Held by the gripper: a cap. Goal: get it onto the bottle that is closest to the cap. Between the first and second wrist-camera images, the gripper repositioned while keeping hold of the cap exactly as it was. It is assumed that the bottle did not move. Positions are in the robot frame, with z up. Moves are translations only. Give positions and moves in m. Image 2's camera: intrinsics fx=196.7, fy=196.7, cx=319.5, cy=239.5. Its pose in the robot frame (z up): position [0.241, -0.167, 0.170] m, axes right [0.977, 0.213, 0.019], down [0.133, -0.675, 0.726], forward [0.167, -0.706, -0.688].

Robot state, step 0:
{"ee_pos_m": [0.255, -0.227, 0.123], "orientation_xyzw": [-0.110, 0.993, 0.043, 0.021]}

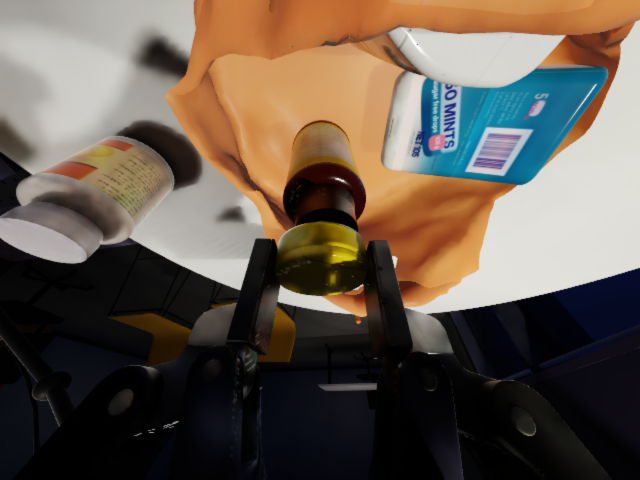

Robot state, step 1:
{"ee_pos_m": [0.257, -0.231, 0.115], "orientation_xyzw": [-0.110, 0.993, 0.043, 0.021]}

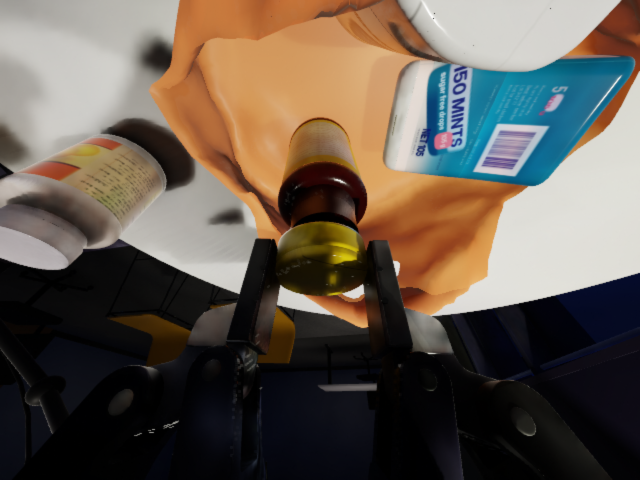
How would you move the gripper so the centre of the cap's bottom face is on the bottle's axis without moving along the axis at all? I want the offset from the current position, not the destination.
[0.001, 0.003, 0.000]
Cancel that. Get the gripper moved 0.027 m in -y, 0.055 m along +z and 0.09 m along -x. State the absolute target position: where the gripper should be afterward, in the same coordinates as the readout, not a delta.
[0.167, -0.258, 0.170]
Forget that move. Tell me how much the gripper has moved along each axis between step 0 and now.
[0.002, -0.004, -0.008]
